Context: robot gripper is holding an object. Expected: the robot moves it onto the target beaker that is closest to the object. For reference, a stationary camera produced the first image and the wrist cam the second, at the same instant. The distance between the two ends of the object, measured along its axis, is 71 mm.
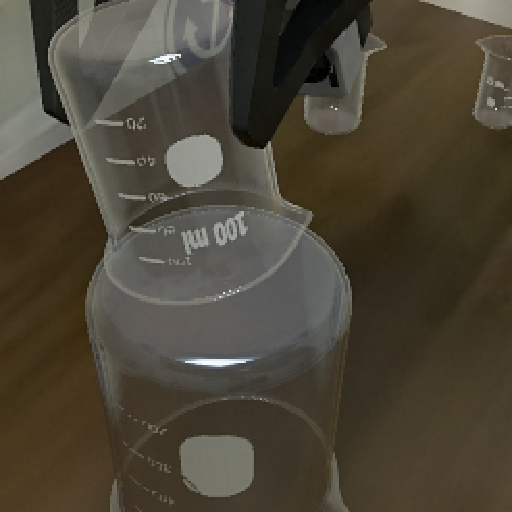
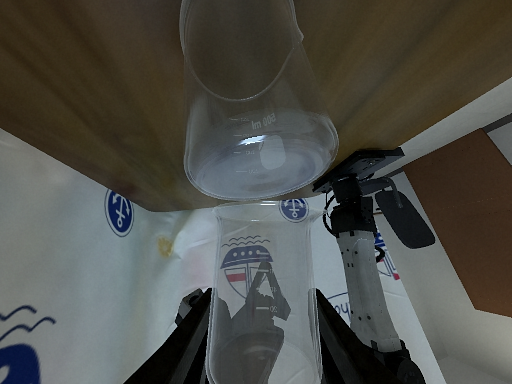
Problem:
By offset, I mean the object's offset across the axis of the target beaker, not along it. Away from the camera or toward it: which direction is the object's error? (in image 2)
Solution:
Away from the camera.

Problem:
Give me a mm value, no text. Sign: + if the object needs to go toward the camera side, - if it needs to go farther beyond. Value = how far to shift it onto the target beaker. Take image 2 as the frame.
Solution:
4.2

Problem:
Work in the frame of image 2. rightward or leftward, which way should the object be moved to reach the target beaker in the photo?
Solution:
rightward

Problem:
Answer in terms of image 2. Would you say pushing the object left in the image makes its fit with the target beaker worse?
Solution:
Yes

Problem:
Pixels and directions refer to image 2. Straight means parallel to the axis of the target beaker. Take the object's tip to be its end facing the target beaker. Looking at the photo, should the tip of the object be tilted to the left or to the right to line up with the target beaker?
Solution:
To the left.

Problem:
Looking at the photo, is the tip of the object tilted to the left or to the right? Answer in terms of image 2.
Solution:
To the right.

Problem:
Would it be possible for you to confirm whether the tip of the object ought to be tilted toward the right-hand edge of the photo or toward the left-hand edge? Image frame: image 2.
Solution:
It ought to be tilted toward the left-hand edge.
